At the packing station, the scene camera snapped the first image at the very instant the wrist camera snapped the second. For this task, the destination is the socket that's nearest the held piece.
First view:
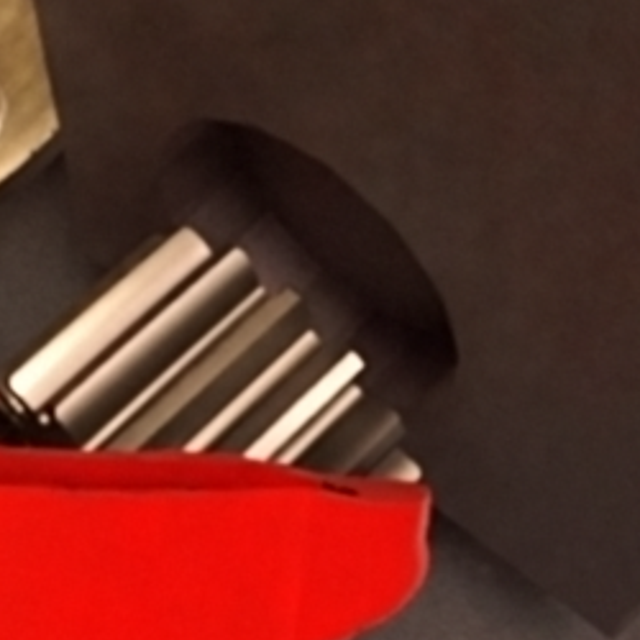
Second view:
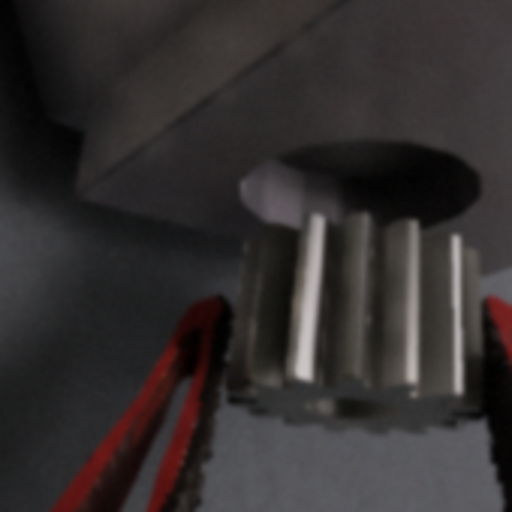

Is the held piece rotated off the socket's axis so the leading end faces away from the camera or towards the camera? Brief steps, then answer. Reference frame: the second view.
If it were straight, the held piece would be seen about 71° from end-on
It's seen about 70° from end-on
Its tail end leans 71 - 70 = 1° towards the camera, so its leading end points away from the camera
Answer: Away

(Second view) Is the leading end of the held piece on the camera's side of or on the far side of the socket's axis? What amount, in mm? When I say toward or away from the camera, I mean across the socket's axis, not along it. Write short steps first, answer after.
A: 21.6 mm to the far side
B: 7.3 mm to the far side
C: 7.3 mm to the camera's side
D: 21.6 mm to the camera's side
The second view: leading end at [361, 259], socket at [361, 194]
The first view: leading end at [280, 373], socket at [300, 271]
Let g be the gap along the axis, d the offset away from the second view's camera, and s the offset to the right in the second view
s ≈ -0.2 mm
In the second view it looks 11.4 mm out along the axis: 0.92 g + 0.4 d = 11.4
In the first view it looks 6.4 mm across the axis (right is positive): 0.89 d + 0.46 s = 6.4
Solving: g = 9.2 mm, d = 7.3 mm
Answer: B

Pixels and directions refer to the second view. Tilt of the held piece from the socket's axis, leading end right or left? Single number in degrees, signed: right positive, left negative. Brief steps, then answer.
Leading end at [361, 259]
20 mm back along its center line: [355, 375]
If it were straight, that would be at [365, 376]
The difference has a component of 9.5 px left
At about 6.0 px/mm, that's 9.5 / 6.0 = 1.6 mm
Its tail end leans asin(1.6 / 20) = 5° that way, so its leading end points right
Answer: 5

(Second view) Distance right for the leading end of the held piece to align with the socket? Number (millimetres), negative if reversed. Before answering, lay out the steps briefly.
Leading end at [361, 259], socket at [361, 194]
Gap along the axis ≈ 9.3 mm
Pushed straight in, it lands at [360, 210]
Its miss has a component of 1.2 px left
Scale that way ≈ 5.45 px/mm
Offset = 1.2 / 5.45 = 0.2 mm
Answer: 0.2
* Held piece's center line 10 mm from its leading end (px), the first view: [219, 432]
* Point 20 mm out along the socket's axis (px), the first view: [185, 391]
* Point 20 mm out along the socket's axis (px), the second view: [364, 307]
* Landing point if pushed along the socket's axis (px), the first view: [331, 320]

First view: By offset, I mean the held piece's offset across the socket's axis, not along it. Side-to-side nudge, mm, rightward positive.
-6.3 mm

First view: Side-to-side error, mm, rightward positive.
6.3 mm
